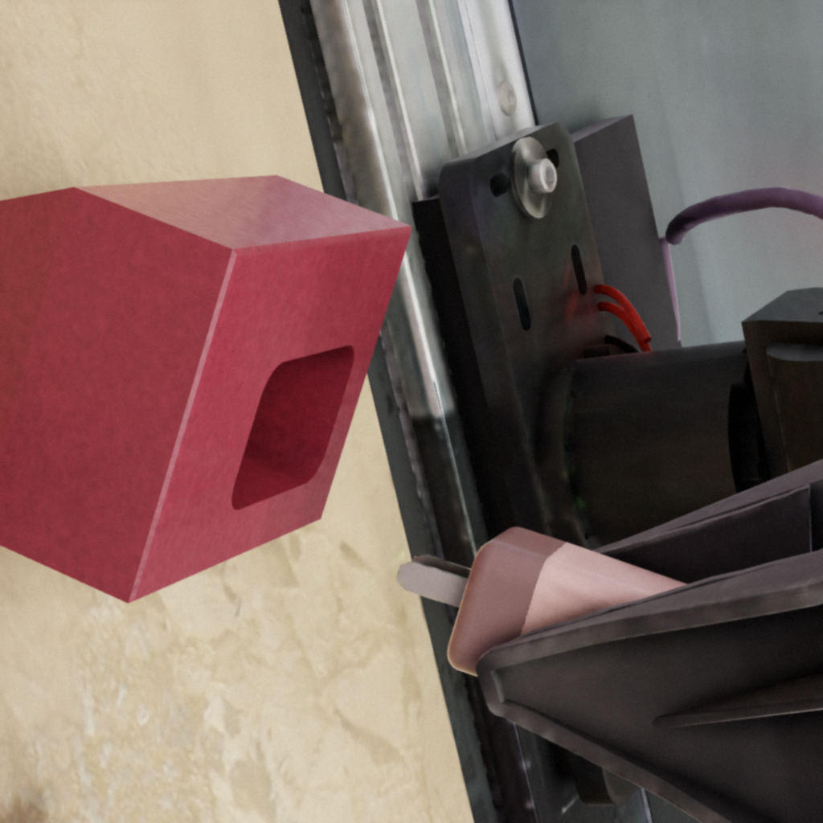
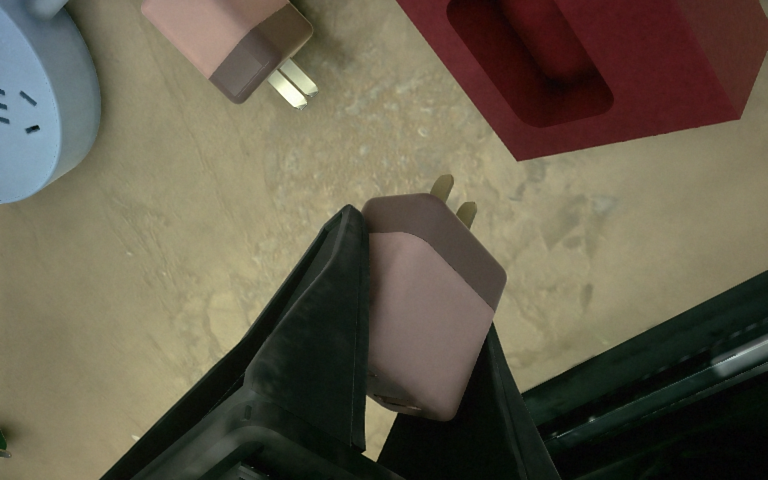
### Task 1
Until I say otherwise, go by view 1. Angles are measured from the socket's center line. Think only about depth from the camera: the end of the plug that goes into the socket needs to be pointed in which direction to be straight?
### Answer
Away from the camera

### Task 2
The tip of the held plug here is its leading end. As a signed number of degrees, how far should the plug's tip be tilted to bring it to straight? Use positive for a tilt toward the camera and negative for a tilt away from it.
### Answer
-6°

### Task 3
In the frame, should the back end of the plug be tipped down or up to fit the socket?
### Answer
down

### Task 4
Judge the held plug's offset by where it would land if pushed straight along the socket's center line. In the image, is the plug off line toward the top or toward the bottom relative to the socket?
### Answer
Toward the bottom

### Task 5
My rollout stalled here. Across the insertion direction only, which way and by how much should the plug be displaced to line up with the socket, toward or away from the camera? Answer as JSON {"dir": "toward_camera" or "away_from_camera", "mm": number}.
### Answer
{"dir": "toward_camera", "mm": 25.9}

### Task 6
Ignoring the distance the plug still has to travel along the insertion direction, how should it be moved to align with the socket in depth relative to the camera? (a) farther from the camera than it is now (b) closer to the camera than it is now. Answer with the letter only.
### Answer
b
